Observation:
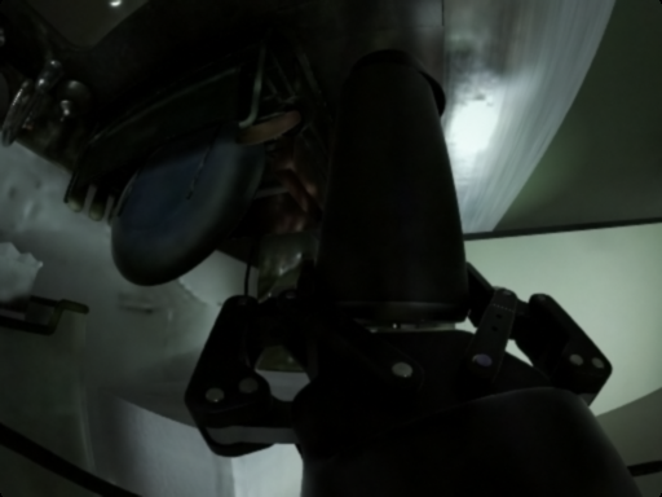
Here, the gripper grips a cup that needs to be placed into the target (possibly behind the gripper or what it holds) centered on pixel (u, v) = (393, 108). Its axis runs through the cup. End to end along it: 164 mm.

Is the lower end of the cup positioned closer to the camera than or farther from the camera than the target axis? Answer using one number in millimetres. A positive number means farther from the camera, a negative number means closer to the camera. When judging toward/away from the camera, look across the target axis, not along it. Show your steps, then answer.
Leading end at (386,99), target at (393,108)
Gap along the axis ≈ 3.3 mm
Pushed straight in, it lands at (385,96)
Its miss has a component of 13.4 px closer to the camera
Scale that way ≈ 0.89 px/mm
Offset = 13.4 / 0.89 = 15.1 mm
So: -15.1

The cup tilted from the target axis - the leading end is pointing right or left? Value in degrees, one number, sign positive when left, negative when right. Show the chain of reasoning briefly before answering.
Leading end at (386,99)
50 mm back along its center line: (389,150)
If it were straight, that would be at (394,150)
The difference has a component of 5.0 px left
At about 1.5 px/mm, that's 5.0 / 1.5 = 3.3 mm
Its back end leans asin(3.3 / 50) = 4° that way, so its leading end points right
So: -4

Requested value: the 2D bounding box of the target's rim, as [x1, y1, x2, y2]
[342, 69, 442, 139]

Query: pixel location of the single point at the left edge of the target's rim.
(343,116)
